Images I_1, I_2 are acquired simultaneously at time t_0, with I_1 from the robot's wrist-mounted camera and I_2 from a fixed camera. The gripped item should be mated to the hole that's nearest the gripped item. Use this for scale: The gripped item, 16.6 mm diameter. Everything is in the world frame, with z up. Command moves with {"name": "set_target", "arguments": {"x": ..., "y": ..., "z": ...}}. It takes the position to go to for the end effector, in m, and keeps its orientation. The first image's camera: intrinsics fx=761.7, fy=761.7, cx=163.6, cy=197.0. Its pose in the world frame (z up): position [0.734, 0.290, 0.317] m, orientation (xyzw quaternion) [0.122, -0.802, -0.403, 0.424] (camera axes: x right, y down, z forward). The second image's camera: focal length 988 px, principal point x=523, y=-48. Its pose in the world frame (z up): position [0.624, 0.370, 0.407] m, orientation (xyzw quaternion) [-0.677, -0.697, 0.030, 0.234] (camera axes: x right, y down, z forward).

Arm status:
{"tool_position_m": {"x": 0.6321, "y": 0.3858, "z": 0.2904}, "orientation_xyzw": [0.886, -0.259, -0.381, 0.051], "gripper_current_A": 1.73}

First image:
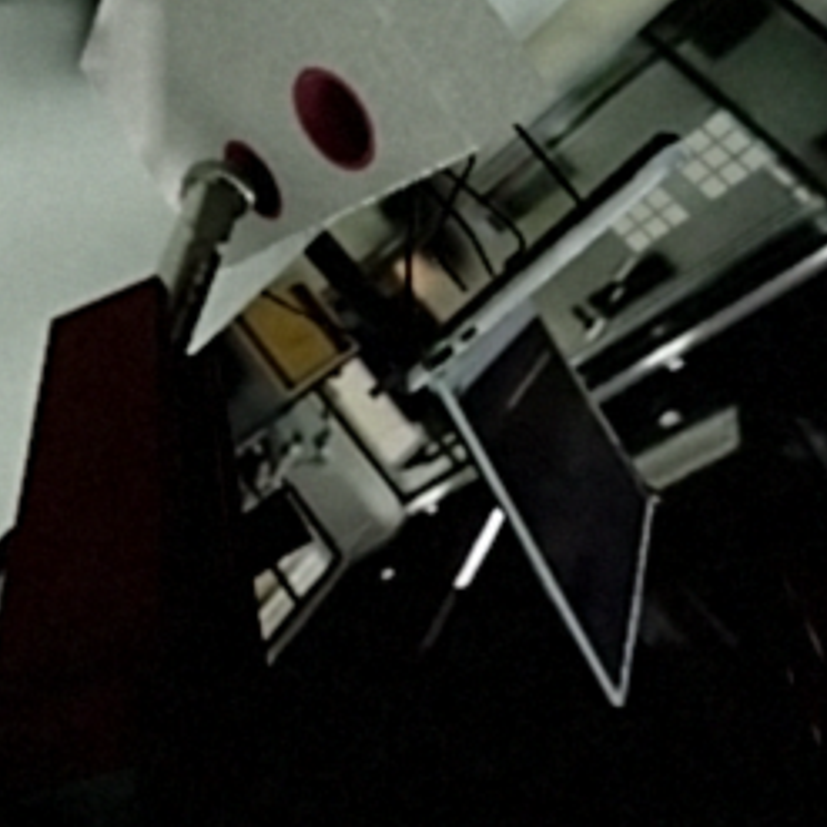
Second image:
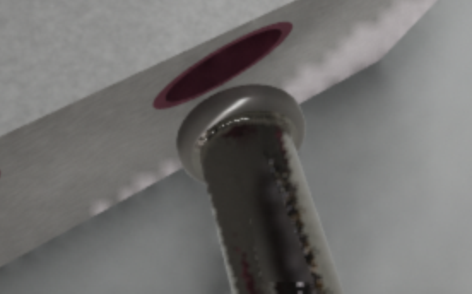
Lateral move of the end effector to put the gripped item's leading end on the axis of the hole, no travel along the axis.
{"name": "set_target", "arguments": {"x": 0.6308, "y": 0.3877, "z": 0.2924}}
